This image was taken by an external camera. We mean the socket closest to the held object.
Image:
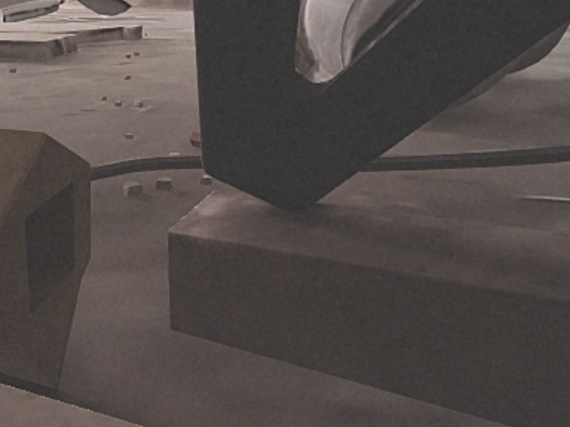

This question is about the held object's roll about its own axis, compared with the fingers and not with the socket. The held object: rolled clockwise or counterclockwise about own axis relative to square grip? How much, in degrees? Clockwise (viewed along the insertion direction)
0.2 degrees counterclockwise
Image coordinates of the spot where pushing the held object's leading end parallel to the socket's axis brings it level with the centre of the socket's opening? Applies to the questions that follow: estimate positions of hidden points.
(57, 235)
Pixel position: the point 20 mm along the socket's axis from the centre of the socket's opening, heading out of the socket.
(177, 268)
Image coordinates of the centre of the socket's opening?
(52, 246)
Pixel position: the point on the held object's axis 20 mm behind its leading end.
(341, 288)
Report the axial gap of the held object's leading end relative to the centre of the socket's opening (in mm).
21.4
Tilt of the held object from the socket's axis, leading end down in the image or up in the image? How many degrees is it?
1.9 degrees up
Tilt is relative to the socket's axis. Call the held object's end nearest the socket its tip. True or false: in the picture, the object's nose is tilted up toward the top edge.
True
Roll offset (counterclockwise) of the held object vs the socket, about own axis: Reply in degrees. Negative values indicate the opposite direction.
2.3
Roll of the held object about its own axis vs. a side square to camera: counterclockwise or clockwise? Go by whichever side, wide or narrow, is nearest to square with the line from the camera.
Counterclockwise
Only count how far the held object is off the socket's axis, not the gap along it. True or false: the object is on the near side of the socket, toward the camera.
False
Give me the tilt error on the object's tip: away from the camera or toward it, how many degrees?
Away from the camera, 11.0°
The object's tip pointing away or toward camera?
away
